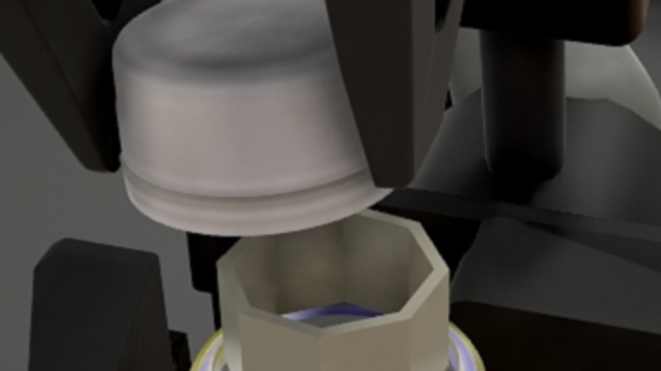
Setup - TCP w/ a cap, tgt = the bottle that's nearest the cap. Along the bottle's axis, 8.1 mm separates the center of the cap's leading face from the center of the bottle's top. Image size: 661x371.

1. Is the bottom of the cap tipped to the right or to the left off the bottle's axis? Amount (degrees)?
3° right
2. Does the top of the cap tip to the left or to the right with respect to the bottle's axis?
Left
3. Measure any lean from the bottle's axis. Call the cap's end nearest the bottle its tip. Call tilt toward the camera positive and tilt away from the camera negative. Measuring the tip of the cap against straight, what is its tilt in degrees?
+6°
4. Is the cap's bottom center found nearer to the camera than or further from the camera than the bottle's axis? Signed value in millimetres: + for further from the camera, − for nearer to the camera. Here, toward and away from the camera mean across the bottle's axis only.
6.9
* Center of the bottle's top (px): (332, 265)
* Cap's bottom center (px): (269, 166)
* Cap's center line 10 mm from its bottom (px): (258, 78)
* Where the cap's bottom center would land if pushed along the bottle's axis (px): (272, 231)
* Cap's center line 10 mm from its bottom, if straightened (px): (264, 82)
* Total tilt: 6°
